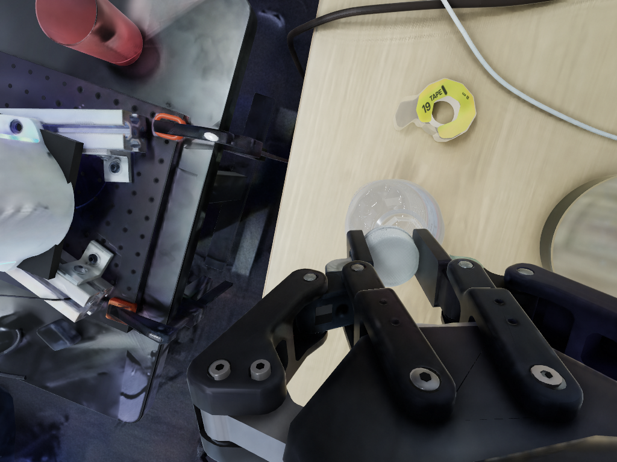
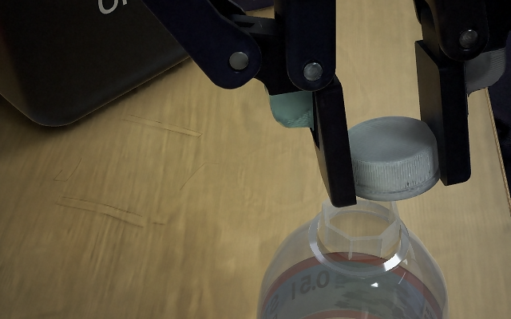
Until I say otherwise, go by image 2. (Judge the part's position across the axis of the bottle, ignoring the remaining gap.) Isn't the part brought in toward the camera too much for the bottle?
No
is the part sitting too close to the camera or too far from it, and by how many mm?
too far from the camera, 7.6 mm
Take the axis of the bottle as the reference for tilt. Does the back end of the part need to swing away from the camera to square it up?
No
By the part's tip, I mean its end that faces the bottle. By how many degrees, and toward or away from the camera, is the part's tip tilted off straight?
11 degrees, toward the camera.
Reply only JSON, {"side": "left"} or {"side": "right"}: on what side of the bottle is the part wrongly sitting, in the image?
{"side": "right"}
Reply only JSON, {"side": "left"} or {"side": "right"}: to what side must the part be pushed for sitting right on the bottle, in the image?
{"side": "left"}
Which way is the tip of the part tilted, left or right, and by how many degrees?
Right, 10 degrees
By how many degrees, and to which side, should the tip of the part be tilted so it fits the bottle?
10° to the left
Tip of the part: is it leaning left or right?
Right.
